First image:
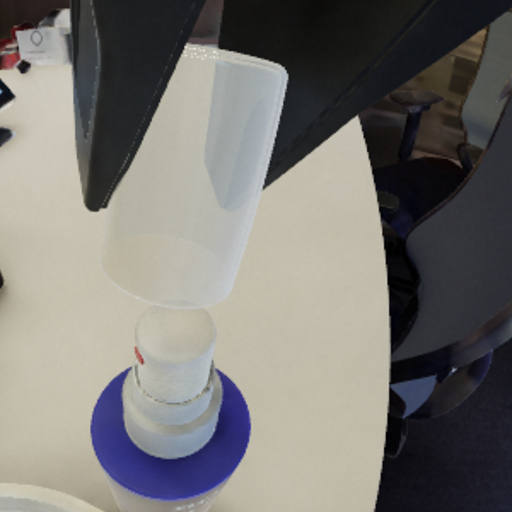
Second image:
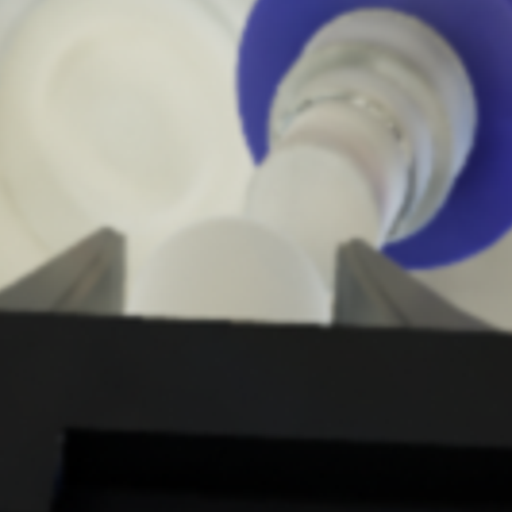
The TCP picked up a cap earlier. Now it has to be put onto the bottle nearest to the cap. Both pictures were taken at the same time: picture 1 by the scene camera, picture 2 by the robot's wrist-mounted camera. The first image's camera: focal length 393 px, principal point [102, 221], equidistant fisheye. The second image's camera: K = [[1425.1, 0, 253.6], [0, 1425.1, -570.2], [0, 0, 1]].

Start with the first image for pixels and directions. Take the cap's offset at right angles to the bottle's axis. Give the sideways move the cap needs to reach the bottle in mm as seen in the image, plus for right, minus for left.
+1.8 mm

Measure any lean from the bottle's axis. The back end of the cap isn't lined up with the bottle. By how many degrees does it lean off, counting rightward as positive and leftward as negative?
+11°

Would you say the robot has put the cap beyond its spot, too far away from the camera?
No

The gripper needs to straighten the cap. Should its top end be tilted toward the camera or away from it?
toward

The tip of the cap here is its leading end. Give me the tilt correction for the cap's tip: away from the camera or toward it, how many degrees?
Away from the camera, 13°
